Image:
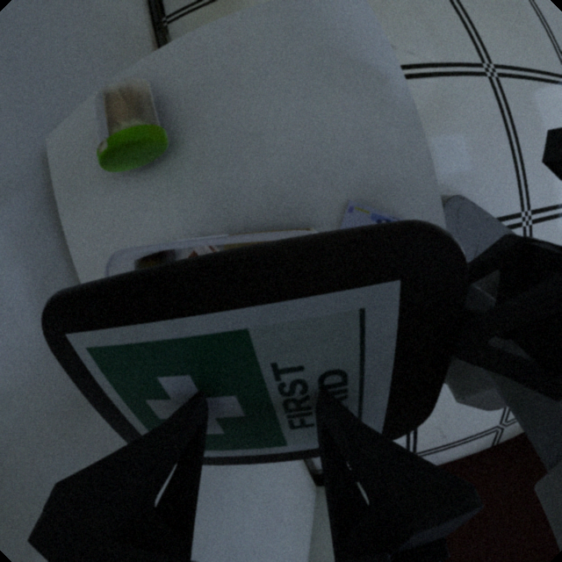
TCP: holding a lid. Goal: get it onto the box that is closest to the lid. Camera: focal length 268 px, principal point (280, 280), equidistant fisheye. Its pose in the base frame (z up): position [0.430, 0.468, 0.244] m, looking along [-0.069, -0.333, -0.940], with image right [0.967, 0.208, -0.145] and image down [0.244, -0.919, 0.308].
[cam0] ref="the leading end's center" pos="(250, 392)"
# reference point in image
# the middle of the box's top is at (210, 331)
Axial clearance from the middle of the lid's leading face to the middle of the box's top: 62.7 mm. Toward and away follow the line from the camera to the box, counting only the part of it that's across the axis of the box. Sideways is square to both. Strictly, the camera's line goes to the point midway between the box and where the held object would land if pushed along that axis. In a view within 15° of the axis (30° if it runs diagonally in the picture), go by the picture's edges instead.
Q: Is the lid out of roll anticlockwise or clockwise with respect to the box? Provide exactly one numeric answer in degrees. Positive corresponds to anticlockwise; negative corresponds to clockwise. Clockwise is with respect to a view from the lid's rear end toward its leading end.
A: 4.6

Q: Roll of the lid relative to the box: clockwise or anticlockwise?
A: Anticlockwise

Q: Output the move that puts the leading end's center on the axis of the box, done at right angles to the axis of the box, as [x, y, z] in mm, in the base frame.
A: [-42.1, -16.7, 0.0]

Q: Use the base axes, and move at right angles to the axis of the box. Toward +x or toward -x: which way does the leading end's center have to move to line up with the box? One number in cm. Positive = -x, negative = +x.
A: 4.2

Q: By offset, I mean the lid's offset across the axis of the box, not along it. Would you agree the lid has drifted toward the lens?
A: Yes

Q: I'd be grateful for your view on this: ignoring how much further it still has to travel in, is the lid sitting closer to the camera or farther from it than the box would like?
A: closer

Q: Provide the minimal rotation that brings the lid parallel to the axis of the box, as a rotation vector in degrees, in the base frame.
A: [-6, -12, 0]

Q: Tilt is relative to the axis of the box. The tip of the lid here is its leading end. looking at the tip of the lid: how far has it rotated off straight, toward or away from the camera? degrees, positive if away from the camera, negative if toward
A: -2.6°

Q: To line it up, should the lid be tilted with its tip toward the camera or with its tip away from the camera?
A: Tilt it 2.6° with its tip away from the camera.

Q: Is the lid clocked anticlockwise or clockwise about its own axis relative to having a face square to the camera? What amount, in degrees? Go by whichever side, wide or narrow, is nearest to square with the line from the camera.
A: Anticlockwise, 16.4 deg

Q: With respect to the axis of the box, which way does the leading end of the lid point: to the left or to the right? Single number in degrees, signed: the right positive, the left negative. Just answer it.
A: -13.5

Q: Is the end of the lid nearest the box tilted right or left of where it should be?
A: left

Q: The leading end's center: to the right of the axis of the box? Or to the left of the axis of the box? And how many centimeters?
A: Right, 3.5 cm
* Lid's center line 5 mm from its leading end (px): (250, 401)
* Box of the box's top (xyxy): [96, 228, 345, 404]
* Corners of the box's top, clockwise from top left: (96, 252), (345, 228), (344, 404), (138, 387)
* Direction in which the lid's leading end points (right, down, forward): [-0.04, -0.45, 0.89]
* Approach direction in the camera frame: [0.14, -0.31, 0.94]
